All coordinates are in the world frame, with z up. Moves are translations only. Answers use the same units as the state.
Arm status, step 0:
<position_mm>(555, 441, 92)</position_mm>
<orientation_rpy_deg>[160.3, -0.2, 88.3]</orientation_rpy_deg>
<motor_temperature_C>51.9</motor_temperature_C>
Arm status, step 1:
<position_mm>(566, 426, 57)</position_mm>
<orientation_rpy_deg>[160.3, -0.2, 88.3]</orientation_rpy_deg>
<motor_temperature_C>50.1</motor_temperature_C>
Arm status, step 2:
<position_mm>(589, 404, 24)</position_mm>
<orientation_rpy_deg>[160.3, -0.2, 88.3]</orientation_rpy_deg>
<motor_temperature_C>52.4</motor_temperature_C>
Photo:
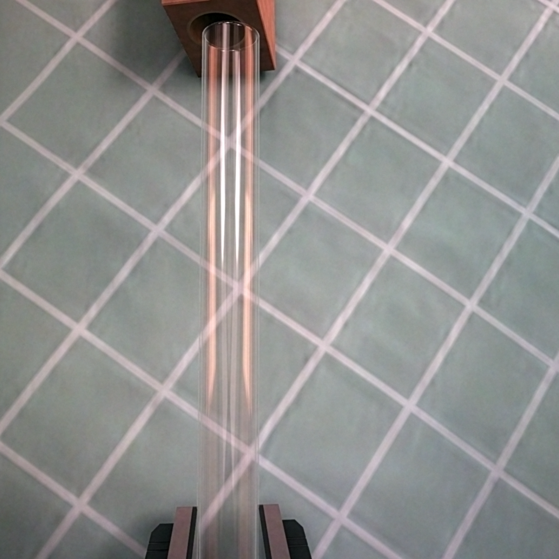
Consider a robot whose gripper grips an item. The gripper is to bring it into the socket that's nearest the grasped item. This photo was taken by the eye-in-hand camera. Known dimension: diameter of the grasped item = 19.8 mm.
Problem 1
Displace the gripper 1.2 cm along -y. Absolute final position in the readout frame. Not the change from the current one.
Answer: (589, 392, 24)
